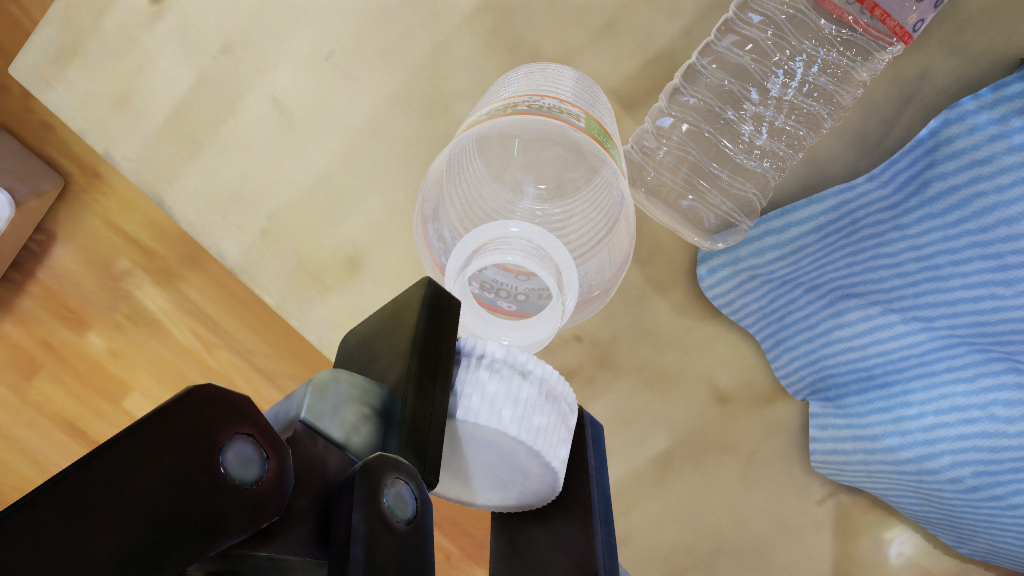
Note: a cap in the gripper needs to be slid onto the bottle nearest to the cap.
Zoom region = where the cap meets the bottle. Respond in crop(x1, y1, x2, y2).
crop(300, 160, 660, 520)
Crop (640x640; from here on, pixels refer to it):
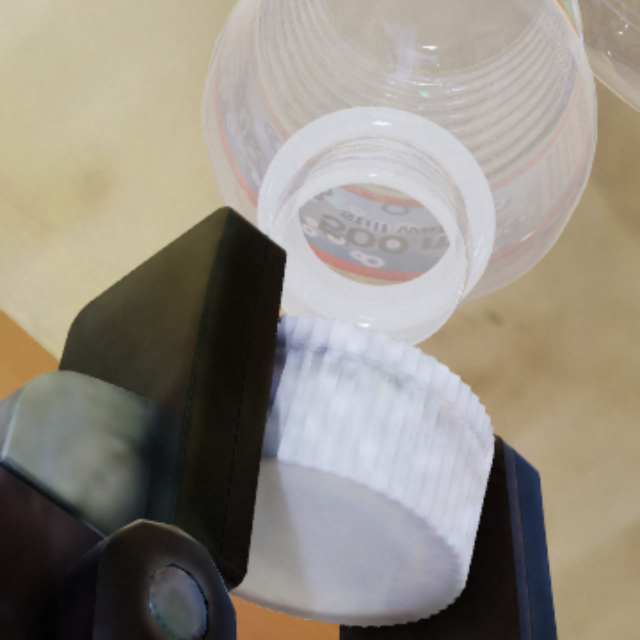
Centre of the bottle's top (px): (365,266)
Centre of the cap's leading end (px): (337,412)
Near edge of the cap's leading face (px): (357,320)
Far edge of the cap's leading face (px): (321,489)
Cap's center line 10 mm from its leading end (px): (312,504)
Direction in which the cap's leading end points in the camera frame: [0.21, -0.73, 0.65]
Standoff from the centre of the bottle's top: 39.8 mm
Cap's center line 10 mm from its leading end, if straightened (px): (323,472)
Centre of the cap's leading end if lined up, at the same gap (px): (322,440)
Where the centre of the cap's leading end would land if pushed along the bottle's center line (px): (377,243)
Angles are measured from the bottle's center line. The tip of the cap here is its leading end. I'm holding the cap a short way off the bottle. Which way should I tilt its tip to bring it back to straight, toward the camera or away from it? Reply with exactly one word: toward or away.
away
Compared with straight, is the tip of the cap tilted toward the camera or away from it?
The tip is tilted 26° toward the camera.
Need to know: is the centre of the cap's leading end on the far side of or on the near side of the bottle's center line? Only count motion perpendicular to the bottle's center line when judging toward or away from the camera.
Near side
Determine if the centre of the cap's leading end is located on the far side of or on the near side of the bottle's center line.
Near side
